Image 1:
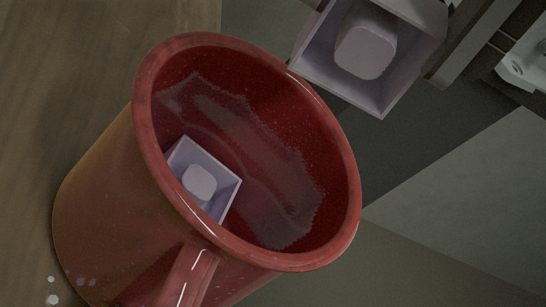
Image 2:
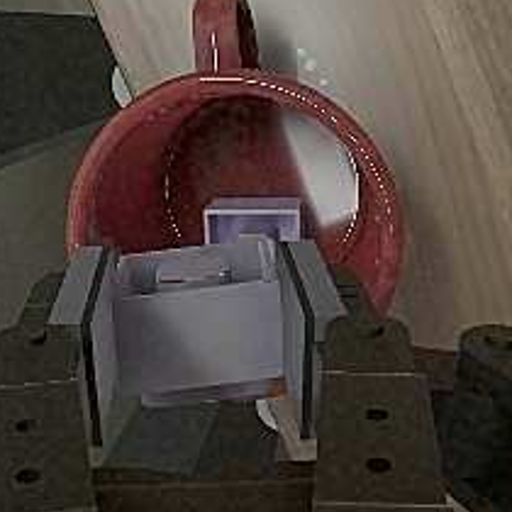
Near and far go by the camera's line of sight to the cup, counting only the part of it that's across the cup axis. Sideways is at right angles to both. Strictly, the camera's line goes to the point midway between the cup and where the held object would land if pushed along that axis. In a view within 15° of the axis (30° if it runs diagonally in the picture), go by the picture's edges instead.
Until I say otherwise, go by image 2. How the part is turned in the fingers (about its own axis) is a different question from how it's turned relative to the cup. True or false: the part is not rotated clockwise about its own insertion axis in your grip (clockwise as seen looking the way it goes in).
True

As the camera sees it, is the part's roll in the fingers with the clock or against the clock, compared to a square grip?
against the clock

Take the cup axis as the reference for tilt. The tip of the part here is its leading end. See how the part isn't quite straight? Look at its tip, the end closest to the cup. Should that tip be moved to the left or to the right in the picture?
Right

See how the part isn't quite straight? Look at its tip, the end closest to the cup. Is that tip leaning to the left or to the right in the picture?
Left

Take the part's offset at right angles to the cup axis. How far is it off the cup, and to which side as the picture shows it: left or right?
1.0 mm to the left
